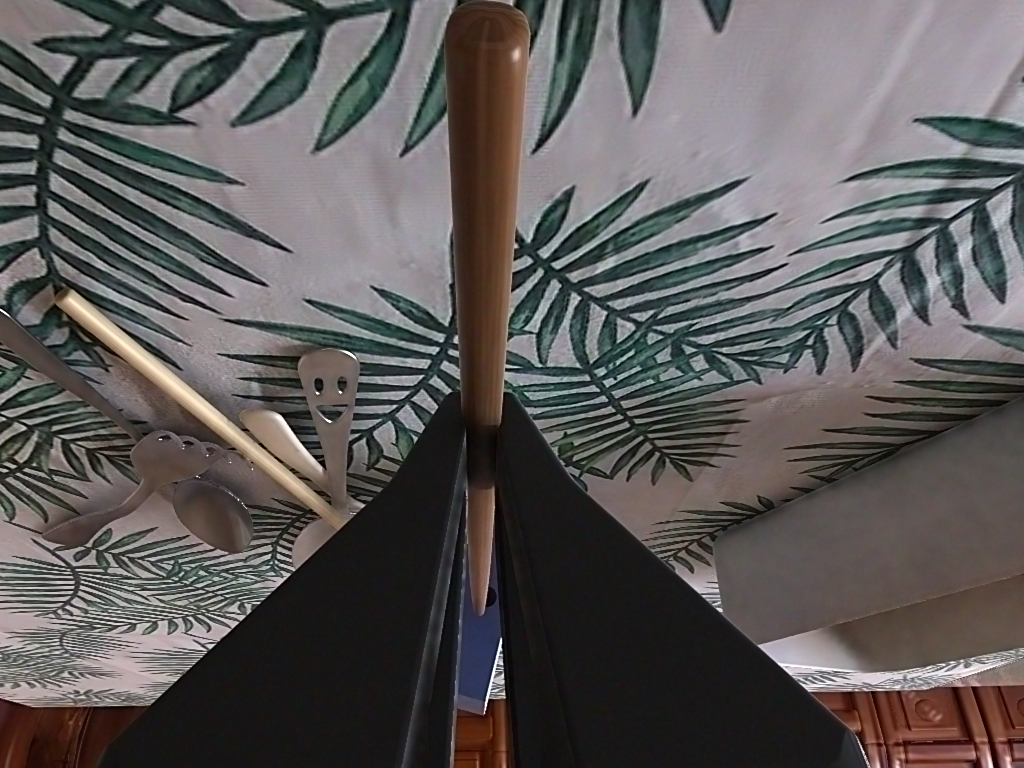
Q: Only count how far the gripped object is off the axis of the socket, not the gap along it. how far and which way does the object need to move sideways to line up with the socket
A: 2 mm right

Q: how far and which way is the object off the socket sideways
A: 2 mm left

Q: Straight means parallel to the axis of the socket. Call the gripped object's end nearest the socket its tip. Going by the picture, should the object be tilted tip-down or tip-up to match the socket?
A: tip-down

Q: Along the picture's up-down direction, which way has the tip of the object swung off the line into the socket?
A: Upward

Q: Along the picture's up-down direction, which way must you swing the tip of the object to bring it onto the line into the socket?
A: Downward

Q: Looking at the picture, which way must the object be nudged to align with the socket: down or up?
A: Up
